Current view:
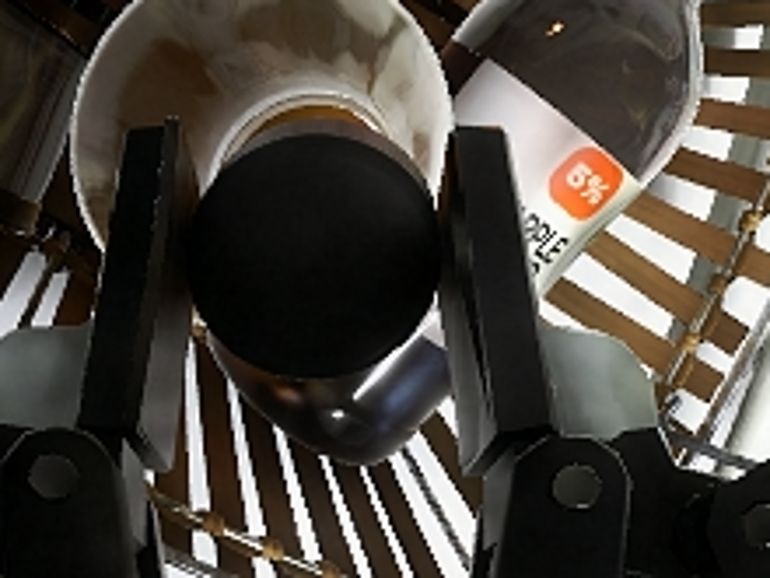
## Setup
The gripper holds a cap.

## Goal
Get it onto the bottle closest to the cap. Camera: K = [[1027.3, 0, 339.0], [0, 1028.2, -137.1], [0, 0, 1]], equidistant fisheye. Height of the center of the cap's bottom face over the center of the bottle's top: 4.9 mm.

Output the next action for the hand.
Tilt the cap's tail end 12.9° right, pivoting on its leading end. Shift the cap 0.47 cm up in the image. Then guide it straight on.
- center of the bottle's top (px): [314, 192]
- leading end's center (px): [318, 235]
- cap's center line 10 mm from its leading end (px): [315, 253]
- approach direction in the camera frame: [-0.21, 0.17, 0.96]
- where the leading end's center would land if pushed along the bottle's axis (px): [311, 228]
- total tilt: 13.0°
